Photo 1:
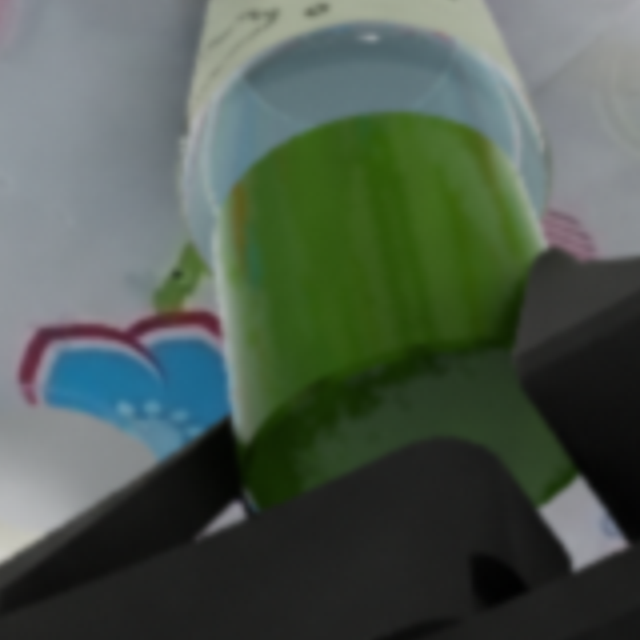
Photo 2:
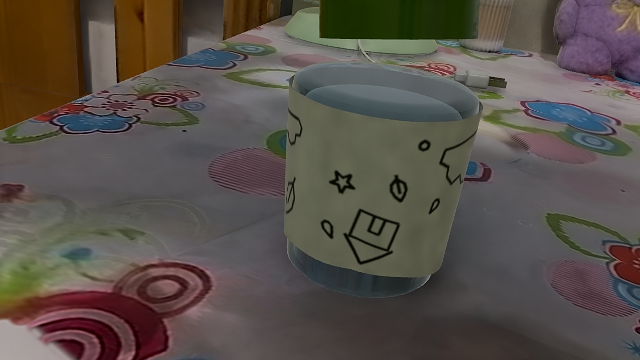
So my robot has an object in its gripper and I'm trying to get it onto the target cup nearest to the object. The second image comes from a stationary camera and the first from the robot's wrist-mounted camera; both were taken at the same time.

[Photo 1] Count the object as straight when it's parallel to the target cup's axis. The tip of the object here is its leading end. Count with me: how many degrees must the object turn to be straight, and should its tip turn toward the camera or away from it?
10 degrees, away from the camera.
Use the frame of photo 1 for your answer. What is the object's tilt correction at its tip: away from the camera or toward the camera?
The tip needs 10° away from the camera.
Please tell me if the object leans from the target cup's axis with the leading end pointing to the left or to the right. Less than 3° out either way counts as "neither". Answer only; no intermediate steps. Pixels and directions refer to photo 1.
Left
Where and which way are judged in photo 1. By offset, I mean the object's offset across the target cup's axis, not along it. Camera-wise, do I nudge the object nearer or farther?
farther
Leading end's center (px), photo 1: (372, 236)
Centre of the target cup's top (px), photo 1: (367, 201)
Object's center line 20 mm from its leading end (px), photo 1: (395, 327)
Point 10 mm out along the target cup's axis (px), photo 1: (372, 234)
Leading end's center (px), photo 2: (397, 37)
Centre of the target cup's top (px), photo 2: (386, 81)
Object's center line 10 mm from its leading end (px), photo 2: (398, 6)
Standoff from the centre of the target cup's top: 16 mm
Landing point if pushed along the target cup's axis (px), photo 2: (389, 84)
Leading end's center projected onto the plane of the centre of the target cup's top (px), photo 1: (365, 184)
